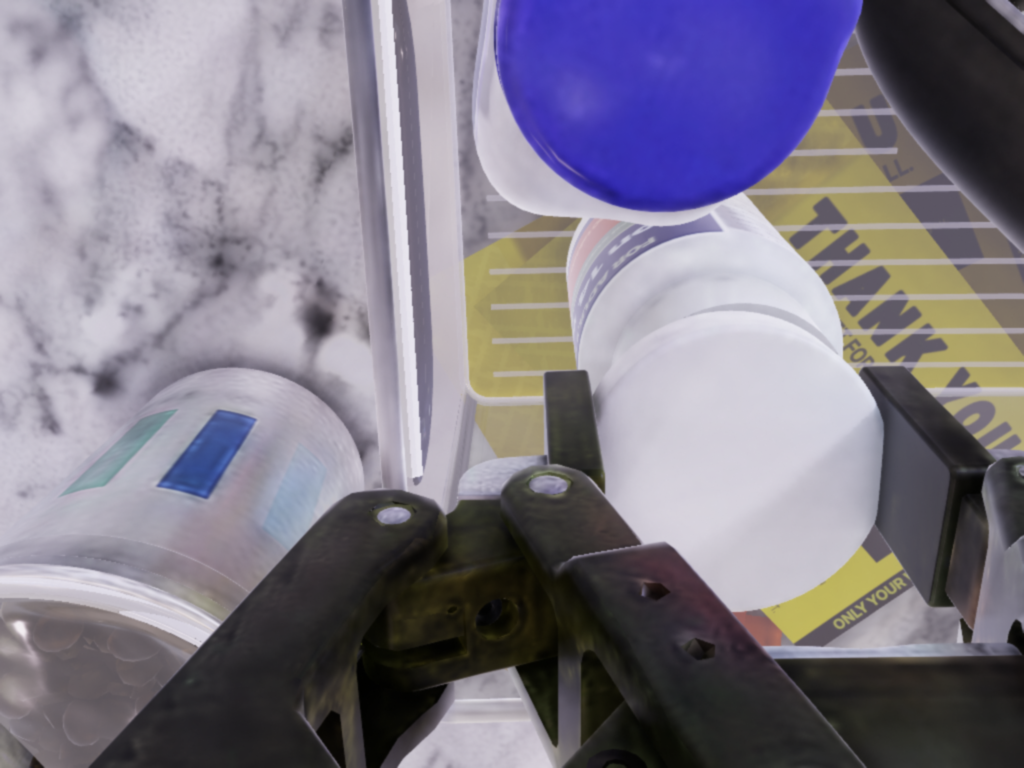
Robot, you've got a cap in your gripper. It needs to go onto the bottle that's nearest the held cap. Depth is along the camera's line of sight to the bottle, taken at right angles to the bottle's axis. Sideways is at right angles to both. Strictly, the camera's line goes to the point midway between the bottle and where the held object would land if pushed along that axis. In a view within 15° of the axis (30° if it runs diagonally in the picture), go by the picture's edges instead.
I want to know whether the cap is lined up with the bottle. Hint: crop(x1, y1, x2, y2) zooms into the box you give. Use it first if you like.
crop(480, 180, 1010, 710)
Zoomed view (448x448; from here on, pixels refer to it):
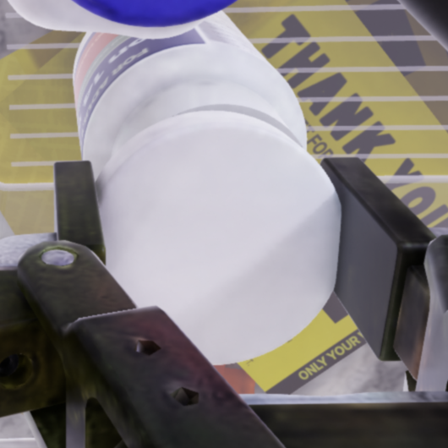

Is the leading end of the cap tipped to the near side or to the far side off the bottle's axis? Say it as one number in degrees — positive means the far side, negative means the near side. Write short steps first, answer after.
If it were straight, the cap would be seen about 29° from end-on
It's seen about 22° from end-on
Its back end leans 29 - 22 = 7° to the near side, so its leading end points to the far side
Answer: +7

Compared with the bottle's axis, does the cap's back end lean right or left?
Right

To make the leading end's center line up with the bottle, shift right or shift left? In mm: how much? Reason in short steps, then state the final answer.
Leading end at (205, 229), bottle at (214, 197)
Gap along the axis ≈ 16.1 mm
Pushed straight on, it lands at (191, 194)
Its miss has a component of 20.2 px left
Scale that way ≈ 4.88 px/mm
Offset = 20.2 / 4.88 = 4.1 mm
Answer: Right, 4.1 mm

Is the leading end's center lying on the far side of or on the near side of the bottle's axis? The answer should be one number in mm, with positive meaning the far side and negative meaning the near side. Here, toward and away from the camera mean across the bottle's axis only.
-2.6

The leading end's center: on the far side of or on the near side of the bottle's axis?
Near side

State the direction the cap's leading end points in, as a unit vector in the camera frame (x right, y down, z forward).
[0.02, -0.27, 0.96]

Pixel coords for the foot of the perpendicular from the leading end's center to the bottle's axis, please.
(230, 233)

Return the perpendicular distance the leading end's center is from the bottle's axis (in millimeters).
4.9 mm
